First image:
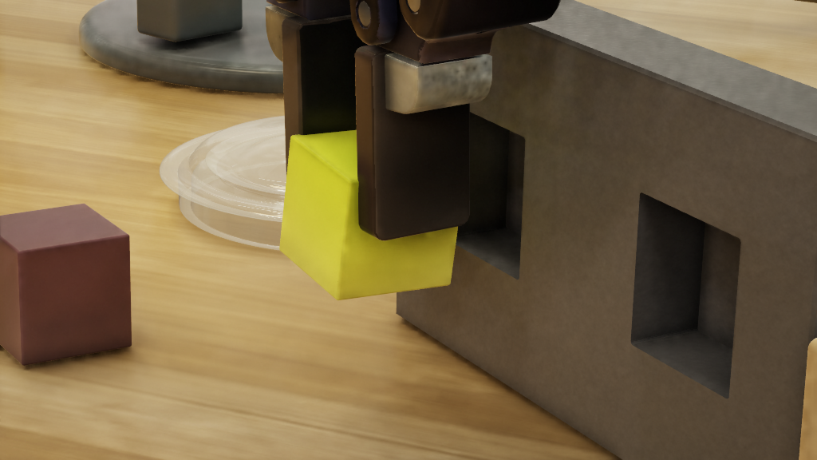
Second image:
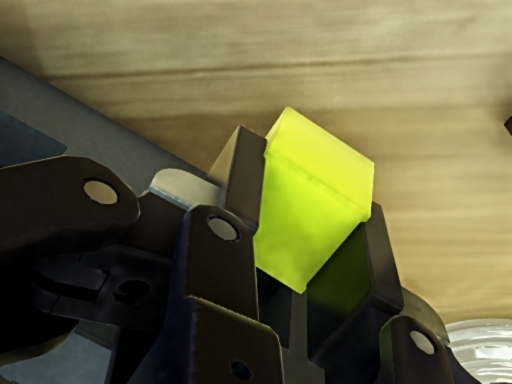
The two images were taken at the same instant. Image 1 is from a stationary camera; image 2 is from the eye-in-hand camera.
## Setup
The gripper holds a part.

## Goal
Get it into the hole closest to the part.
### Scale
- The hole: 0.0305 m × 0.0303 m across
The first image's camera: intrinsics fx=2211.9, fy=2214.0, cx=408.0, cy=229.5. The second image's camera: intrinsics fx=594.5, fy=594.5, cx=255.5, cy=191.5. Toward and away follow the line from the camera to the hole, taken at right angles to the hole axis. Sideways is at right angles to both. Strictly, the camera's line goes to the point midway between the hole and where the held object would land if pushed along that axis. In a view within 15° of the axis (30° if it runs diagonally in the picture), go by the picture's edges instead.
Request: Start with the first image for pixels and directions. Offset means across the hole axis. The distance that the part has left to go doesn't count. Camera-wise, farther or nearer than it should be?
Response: Nearer
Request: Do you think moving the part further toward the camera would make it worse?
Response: Yes
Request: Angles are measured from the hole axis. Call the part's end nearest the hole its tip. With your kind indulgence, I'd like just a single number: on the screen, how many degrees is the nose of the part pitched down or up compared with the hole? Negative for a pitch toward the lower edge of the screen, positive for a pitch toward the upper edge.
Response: -2°
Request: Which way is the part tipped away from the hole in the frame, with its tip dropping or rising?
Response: dropping
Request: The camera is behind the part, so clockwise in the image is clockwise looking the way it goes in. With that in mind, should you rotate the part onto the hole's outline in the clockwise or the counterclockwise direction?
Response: Rotate it in the counterclockwise direction.
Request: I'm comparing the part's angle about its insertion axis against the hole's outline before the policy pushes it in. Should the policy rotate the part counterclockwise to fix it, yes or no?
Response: Yes.
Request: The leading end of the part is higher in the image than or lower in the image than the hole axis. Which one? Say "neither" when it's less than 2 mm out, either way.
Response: neither
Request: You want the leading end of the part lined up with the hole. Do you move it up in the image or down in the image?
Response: up
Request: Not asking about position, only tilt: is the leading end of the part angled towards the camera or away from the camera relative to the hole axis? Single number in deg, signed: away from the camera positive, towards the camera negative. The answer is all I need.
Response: +1
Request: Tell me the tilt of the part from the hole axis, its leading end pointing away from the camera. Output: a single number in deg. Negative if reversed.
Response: +1
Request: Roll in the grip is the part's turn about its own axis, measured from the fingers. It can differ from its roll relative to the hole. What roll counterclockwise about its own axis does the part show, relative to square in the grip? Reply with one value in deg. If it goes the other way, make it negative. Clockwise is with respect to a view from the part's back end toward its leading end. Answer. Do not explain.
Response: -7
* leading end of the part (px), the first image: [427, 204]
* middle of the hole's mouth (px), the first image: [482, 189]
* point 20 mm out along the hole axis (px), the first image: [399, 202]
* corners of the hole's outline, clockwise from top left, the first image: [447, 101], [525, 137], [519, 280], [443, 237]
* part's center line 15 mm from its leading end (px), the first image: [363, 211]
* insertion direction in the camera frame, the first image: [0.87, -0.14, 0.48]
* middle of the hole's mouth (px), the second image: [241, 280]
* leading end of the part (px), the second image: [264, 235]
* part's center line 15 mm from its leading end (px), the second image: [298, 192]
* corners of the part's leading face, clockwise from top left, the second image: [233, 183], [314, 235], [301, 295], [206, 236]
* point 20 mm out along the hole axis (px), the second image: [283, 226]
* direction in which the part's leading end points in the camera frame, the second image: [-0.51, 0.70, 0.51]
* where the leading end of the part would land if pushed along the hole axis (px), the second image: [234, 275]
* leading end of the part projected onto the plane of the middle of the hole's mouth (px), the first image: [488, 194]
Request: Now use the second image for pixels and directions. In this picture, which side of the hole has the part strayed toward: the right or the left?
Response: It has strayed toward the left.
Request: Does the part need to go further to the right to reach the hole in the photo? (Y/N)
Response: Y
